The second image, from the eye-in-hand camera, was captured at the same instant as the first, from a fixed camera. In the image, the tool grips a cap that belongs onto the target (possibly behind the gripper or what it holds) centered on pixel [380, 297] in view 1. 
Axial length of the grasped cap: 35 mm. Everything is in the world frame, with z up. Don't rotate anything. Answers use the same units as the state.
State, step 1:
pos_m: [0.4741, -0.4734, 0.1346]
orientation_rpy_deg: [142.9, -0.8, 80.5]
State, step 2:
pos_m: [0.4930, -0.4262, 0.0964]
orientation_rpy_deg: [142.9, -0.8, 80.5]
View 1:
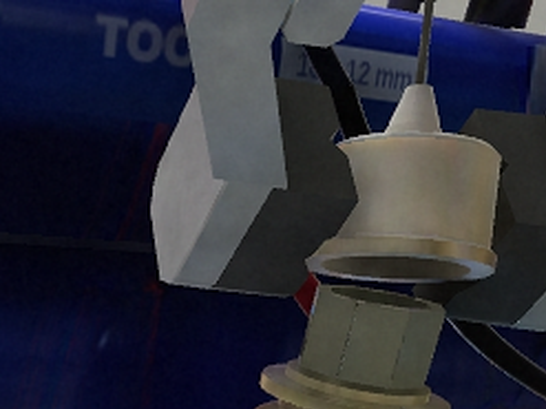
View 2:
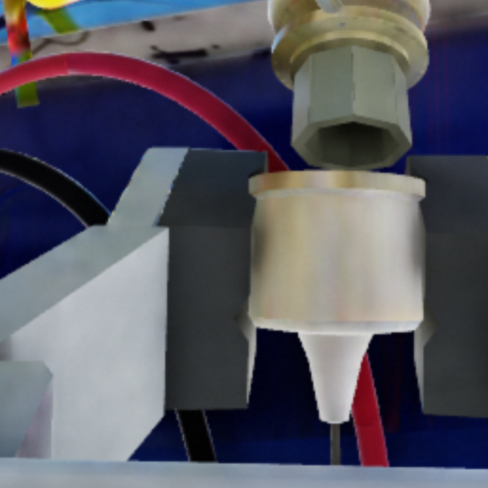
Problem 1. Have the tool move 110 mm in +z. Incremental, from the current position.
[0.0000, 0.0000, 0.1100]
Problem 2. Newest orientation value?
[142.9, -0.8, 80.5]
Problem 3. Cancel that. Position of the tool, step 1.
[0.4741, -0.4734, 0.1346]
